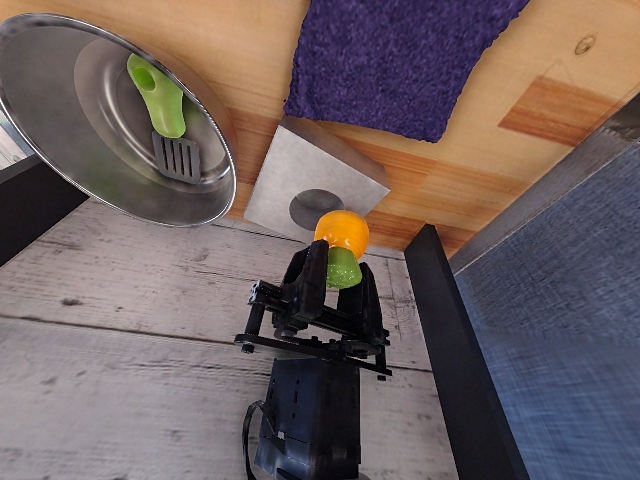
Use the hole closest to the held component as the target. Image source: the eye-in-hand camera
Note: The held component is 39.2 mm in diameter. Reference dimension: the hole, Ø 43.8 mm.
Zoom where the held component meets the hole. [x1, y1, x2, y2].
[250, 120, 430, 300]
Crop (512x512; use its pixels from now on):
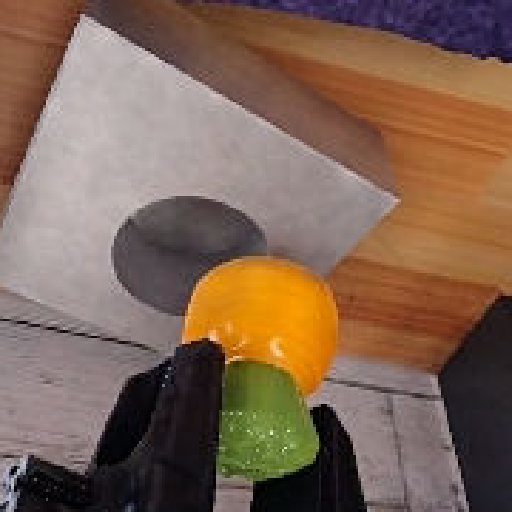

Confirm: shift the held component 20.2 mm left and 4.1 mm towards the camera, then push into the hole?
Not yet. Swing the held component's back end 4 degrees right and 5 degrees towards the camera, pivoting on its leading end. Then make that move, and slide it straight in.

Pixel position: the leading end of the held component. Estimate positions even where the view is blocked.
(262, 299)

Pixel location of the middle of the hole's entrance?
(190, 262)

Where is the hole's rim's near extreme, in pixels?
(189, 194)

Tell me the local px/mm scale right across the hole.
3.6

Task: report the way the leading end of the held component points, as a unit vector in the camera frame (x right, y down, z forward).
[0.13, -0.80, 0.59]

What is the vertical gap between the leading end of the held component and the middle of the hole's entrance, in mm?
9.5 mm

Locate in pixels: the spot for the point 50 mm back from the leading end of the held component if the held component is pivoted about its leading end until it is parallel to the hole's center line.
(265, 461)

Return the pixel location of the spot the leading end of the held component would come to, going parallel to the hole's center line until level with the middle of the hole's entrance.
(262, 276)
